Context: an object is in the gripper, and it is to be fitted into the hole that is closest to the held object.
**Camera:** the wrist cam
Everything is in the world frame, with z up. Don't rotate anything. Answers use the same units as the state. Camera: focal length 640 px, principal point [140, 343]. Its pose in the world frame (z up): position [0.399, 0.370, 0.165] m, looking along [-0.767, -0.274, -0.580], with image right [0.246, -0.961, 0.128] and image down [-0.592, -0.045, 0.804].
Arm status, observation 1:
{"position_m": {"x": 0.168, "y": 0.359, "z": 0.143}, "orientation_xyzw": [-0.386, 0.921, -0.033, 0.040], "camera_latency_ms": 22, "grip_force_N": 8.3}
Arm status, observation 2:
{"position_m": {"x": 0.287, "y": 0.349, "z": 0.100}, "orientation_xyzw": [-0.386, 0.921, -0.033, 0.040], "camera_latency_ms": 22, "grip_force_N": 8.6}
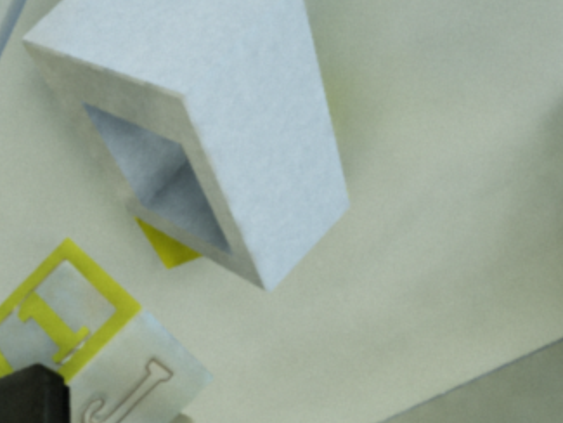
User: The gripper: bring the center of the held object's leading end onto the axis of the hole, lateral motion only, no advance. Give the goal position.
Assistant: {"x": 0.282, "y": 0.360, "z": 0.083}
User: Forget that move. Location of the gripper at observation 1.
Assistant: {"x": 0.168, "y": 0.359, "z": 0.143}
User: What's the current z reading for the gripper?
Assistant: 0.100 m
